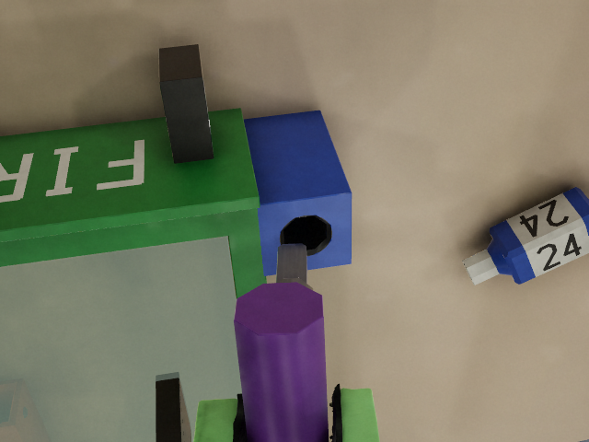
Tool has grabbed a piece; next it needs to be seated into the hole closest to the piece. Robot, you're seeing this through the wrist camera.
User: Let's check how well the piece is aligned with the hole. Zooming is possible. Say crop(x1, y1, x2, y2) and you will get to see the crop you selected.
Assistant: crop(190, 170, 390, 370)
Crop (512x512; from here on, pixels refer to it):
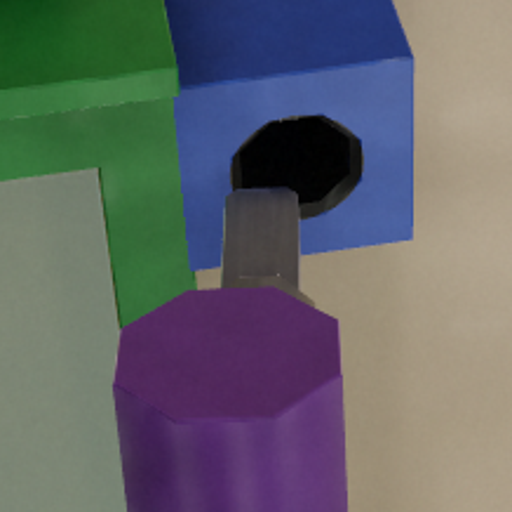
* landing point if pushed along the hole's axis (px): (250, 157)
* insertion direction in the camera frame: [-0.16, -0.61, 0.77]
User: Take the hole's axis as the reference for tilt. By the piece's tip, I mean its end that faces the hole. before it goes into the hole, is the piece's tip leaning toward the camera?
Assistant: no
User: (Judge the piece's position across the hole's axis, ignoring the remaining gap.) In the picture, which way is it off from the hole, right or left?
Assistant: left
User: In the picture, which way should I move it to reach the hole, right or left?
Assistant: right
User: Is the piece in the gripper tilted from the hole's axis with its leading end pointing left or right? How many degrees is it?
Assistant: 7° right
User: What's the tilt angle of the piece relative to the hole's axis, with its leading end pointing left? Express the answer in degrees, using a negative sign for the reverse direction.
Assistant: -7
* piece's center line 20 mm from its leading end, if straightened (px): (293, 336)
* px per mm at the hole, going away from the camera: 6.5
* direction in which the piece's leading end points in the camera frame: [0.00, -0.48, 0.88]
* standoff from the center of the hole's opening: 0.0094 m
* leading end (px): (263, 210)
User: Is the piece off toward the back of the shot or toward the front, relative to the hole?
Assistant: Toward the front
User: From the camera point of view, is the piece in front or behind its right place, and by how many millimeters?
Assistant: In front, 3.4 mm
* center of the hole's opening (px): (297, 169)
